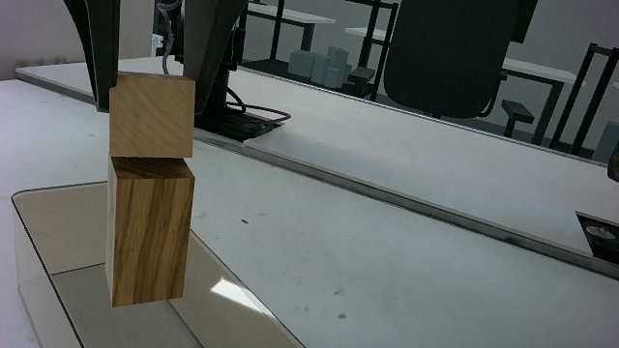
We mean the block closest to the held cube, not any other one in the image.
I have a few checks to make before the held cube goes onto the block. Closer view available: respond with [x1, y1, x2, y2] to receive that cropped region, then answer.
[70, 50, 220, 200]
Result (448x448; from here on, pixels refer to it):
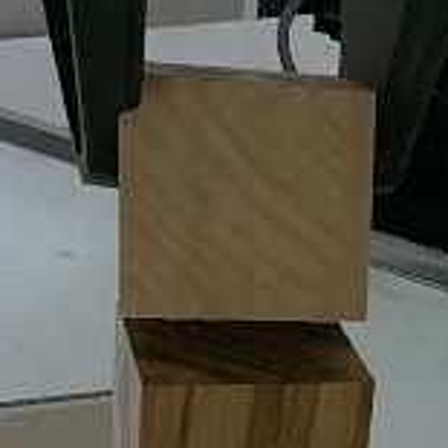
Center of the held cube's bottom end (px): [244, 297]
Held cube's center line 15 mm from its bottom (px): [246, 186]
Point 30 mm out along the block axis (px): [257, 123]
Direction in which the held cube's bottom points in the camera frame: [-0.09, 0.97, 0.23]
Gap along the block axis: 5.7 mm
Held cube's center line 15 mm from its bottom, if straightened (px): [251, 190]
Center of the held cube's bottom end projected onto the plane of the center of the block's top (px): [241, 336]
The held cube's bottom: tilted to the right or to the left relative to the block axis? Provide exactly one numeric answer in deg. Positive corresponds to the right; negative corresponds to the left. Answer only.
3
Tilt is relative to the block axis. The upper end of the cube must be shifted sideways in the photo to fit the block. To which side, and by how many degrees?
Right, 3°
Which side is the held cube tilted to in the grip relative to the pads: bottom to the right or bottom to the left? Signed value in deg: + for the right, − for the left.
0
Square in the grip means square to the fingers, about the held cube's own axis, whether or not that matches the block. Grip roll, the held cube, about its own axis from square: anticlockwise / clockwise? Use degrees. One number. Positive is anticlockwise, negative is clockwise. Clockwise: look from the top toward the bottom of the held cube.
-9
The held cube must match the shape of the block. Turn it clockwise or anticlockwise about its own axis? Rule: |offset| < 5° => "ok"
Anticlockwise
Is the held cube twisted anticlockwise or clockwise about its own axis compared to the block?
Clockwise
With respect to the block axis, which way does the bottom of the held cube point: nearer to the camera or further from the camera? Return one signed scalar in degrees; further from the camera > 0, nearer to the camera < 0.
-10
